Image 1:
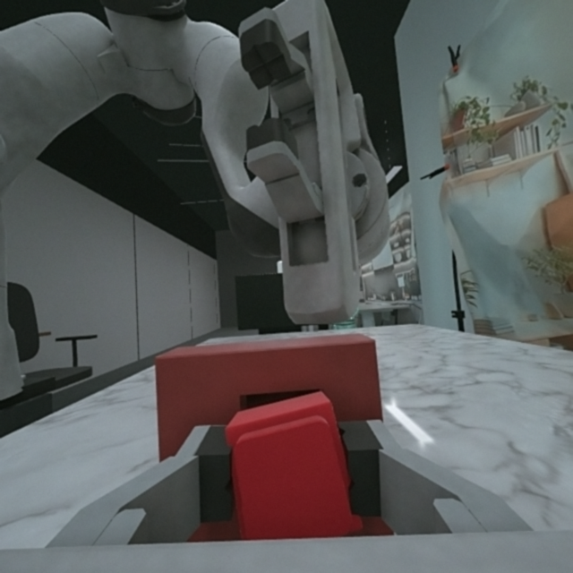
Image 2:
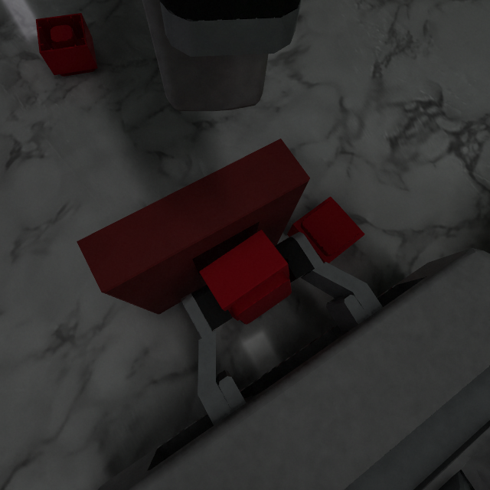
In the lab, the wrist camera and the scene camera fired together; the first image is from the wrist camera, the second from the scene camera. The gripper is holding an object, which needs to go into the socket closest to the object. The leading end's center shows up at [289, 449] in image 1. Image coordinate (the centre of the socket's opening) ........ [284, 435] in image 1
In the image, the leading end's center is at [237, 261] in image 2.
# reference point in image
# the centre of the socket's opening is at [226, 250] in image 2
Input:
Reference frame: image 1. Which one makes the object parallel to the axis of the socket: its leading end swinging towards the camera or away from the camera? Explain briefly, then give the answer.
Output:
Leading end at [289, 449]
20 mm back along its center line: [291, 478]
If it were straight, that would be at [290, 494]
The difference has a component of 14.9 px towards the camera
At about 3.88 px/mm, that's 14.9 / 3.88 = 3.8 mm
Its rear end leans asin(3.8 / 20) = 11° that way, so its leading end points away from the camera
=> Towards
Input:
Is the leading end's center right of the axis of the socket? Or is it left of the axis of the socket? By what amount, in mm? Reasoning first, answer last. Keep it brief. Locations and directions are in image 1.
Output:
Leading end at [289, 449], socket at [284, 435]
Gap along the axis ≈ 7.0 mm
Pushed straight in, it lands at [289, 438]
Its miss has a component of 4.6 px right
Scale that way ≈ 2.64 px/mm
Offset = 4.6 / 2.64 = 1.7 mm
=> 1.7 mm right
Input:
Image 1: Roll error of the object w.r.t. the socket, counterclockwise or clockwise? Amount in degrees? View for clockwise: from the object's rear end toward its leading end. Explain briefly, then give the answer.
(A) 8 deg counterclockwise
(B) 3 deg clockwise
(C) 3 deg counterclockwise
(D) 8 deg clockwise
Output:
Across its leading end, its midline runs from [245, 461] to [333, 437]
Matched to the socket, that would run from [244, 453] to [334, 445]
So it's rolled about 8° counterclockwise
=> A
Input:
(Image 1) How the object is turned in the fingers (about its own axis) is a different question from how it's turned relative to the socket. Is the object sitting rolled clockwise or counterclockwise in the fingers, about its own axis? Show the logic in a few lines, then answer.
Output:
Across its leading end, its midline runs from [245, 461] to [333, 437]
Square in the fingers, that would run from [244, 451] to [334, 447]
So it's rolled about 11° counterclockwise
=> Counterclockwise
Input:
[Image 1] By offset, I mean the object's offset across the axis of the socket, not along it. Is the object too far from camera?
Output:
Yes
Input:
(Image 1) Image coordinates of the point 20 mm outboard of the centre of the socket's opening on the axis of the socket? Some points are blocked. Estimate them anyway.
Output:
[284, 472]
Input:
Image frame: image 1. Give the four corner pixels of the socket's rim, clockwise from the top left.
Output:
[239, 395], [323, 388], [331, 476], [244, 483]
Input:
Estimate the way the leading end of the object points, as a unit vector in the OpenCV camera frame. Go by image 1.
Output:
[-0.01, 0.25, 0.97]
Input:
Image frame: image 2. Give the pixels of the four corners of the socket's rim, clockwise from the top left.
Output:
[192, 259], [259, 221], [253, 244], [199, 275]
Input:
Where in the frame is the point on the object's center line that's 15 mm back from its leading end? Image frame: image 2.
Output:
[255, 287]
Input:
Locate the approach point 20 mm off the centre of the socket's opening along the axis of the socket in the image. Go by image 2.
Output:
[249, 287]
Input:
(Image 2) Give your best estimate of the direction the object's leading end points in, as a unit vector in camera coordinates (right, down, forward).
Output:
[-0.54, -0.74, 0.40]
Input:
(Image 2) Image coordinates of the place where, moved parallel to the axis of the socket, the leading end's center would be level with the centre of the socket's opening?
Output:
[229, 249]
